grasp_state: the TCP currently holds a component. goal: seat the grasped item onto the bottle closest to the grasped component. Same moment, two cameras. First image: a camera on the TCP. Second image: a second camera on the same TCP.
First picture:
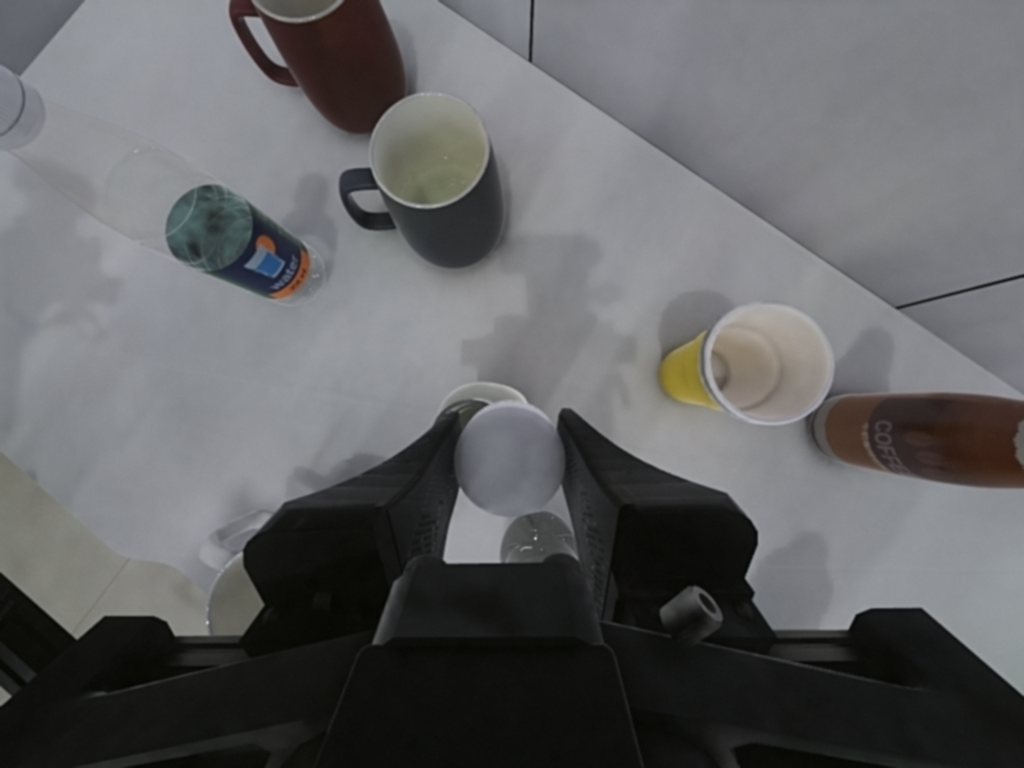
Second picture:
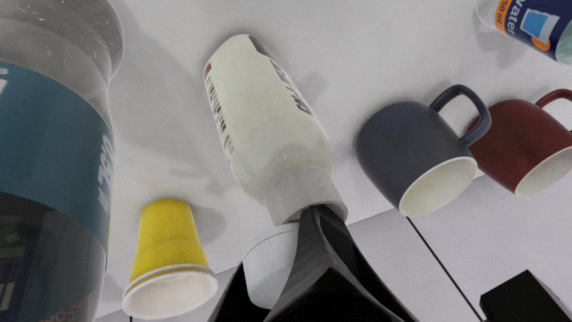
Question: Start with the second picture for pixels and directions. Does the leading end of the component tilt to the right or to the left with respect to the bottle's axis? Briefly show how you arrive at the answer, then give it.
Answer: Leading end at (285, 250)
10 mm back along its center line: (291, 271)
If it were straight, that would be at (293, 271)
The difference has a component of 1.7 px to the left
At about 2.37 px/mm, that's 1.7 / 2.37 = 0.7 mm
Its back end leans asin(0.7 / 10) = 4° that way, so its leading end points to the right
Answer: Right
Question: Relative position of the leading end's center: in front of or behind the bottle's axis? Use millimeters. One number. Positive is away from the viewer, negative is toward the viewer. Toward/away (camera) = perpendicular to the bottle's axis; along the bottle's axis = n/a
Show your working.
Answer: Leading end at (285, 250), bottle at (313, 225)
Gap along the axis ≈ 2.9 mm
Pushed straight on, it lands at (283, 245)
Its miss has a component of 6.4 px away from the viewer
Scale that way ≈ 1.11 px/mm
Offset = 6.4 / 1.11 = 5.8 mm
Answer: 5.8
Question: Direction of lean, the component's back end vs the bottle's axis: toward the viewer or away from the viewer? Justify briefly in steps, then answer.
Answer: Leading end at (285, 250)
10 mm back along its center line: (291, 271)
If it were straight, that would be at (293, 271)
The difference has a component of 0.8 px toward the viewer
At about 1.0 px/mm, that's 0.8 / 1.0 = 0.8 mm
Its back end leans asin(0.8 / 10) = 5° that way, so its leading end points away from the viewer
Answer: Toward
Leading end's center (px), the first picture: (510, 449)
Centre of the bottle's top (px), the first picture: (470, 440)
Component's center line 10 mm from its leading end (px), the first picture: (510, 456)
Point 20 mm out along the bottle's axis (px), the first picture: (460, 447)
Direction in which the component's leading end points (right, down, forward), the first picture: [0.01, -0.05, 1.00]
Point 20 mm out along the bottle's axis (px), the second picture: (332, 266)
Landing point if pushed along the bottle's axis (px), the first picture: (510, 448)
